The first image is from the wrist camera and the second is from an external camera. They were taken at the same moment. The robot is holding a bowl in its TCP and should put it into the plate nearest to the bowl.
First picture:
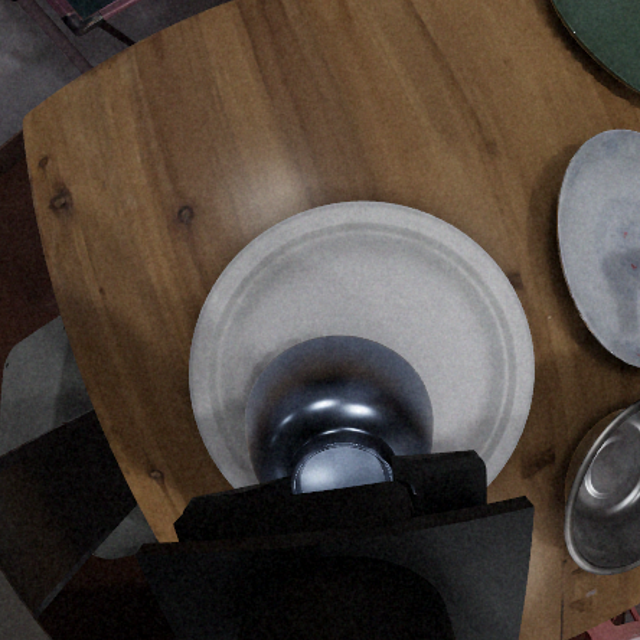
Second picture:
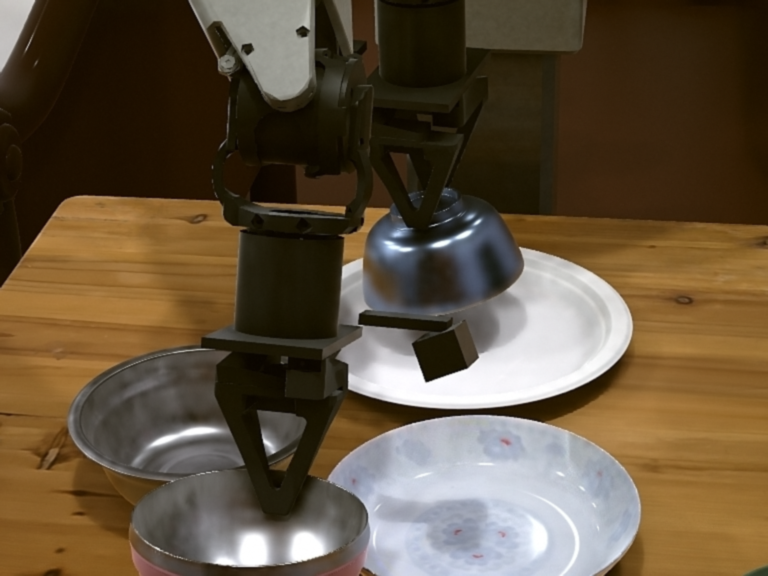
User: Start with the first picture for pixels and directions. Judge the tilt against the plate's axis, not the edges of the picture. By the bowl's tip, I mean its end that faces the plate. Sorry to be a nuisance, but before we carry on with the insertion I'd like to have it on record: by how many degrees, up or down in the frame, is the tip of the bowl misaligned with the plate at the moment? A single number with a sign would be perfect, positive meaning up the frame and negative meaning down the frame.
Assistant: +12°

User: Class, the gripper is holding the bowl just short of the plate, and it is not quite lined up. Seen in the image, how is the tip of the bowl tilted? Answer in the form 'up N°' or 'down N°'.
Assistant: up 12°

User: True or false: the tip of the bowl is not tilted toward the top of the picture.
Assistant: False

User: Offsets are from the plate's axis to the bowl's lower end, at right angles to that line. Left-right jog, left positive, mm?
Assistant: -17.3 mm

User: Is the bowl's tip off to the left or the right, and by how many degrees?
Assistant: The left, 2°

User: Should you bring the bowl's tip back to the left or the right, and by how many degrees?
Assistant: The right, 2°

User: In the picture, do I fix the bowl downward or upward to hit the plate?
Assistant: Fix it upward in the picture.

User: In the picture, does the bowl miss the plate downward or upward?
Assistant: It misses downward in the picture.

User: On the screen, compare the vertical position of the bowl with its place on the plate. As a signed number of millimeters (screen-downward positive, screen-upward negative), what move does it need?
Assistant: -21.0 mm
